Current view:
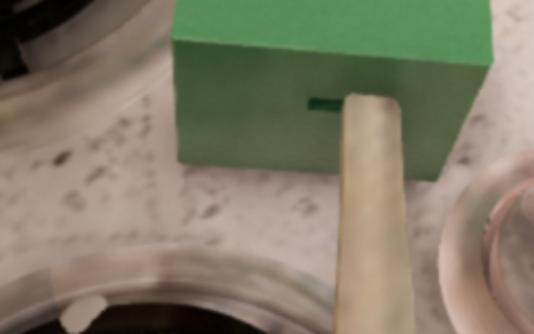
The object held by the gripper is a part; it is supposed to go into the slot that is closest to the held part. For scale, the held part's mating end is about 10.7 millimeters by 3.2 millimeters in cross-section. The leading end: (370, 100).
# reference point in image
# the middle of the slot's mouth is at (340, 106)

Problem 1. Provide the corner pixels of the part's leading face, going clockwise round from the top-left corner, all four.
(344, 93), (399, 98), (396, 108), (342, 103)
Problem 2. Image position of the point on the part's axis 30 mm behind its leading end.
(368, 251)
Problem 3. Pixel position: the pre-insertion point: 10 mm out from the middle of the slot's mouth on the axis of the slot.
(338, 154)
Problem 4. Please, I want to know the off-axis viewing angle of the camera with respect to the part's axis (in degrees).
55°
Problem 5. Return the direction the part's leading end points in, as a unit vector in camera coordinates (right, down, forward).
[0.01, -0.73, 0.68]
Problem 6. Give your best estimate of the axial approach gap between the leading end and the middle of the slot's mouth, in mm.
2.2 mm
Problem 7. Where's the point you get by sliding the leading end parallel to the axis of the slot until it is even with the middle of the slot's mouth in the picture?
(371, 90)
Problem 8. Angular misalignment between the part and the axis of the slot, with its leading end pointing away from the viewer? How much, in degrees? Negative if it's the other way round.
+8
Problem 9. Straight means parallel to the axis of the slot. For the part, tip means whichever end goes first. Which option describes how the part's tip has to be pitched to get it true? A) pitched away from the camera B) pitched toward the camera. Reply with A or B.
B
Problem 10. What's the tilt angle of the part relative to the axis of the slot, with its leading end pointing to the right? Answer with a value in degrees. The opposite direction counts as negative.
0
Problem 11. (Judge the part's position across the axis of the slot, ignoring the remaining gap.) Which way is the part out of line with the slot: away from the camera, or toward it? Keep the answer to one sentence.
It is out of line toward the camera.
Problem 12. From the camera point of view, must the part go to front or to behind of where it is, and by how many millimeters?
To behind, 7.0 mm
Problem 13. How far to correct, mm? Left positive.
5.6 mm
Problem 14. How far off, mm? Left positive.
-5.6 mm
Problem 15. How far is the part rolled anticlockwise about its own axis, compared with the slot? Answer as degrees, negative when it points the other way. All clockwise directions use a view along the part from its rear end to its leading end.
-1
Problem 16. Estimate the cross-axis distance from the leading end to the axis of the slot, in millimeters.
8.9 mm
